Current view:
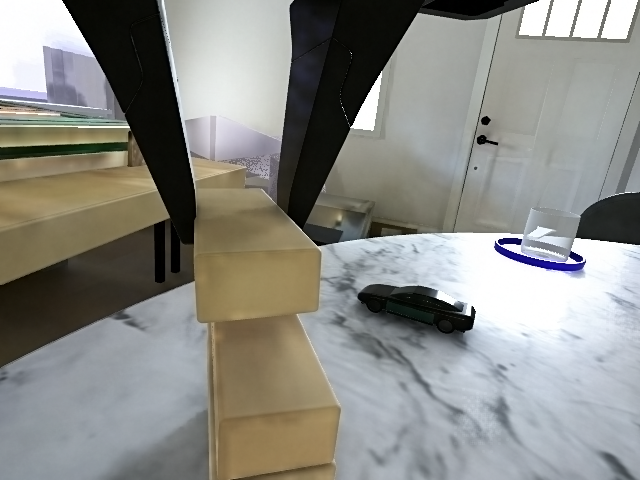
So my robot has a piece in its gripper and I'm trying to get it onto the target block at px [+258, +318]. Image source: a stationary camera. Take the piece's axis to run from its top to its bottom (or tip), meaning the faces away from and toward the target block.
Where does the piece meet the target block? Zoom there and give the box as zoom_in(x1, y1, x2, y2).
zoom_in(80, 80, 460, 460)
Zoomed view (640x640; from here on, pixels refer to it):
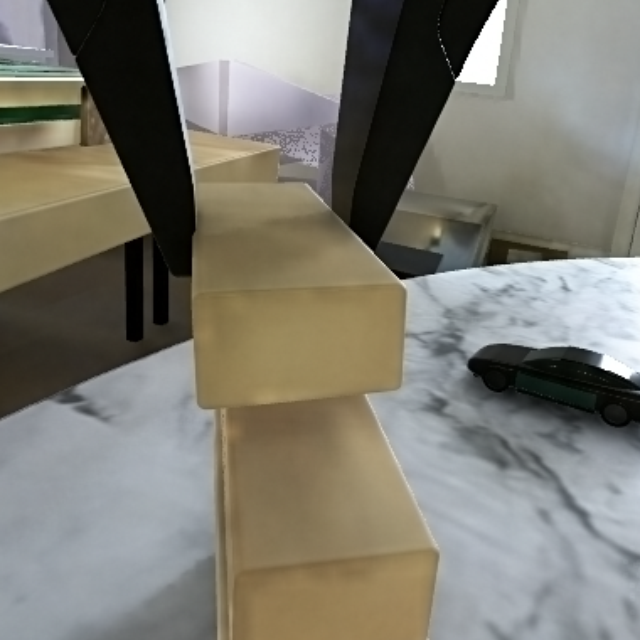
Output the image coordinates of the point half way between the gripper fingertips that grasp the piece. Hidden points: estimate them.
(265, 270)
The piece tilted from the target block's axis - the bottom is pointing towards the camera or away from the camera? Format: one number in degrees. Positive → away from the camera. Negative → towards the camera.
-1
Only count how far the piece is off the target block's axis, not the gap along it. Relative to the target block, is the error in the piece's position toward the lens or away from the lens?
Away from the lens
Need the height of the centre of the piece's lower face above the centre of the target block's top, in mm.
13.3 mm
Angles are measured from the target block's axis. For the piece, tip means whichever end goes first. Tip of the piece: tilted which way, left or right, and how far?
3° to the right
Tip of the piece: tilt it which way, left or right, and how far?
3° to the left
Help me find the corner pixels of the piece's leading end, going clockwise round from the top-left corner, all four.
(196, 245), (307, 242), (404, 393), (196, 414)
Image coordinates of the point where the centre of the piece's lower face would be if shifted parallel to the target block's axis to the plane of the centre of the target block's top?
(268, 368)
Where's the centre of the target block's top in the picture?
(300, 401)
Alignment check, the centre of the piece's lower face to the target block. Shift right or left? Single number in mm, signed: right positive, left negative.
5.6
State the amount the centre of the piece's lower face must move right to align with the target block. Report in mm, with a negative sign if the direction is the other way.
5.6
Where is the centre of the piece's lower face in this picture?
(271, 298)
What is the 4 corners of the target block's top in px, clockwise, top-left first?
(219, 317), (333, 316), (446, 551), (231, 579)
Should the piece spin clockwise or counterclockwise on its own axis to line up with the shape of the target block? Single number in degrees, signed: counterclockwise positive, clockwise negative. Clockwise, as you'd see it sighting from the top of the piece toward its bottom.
-1
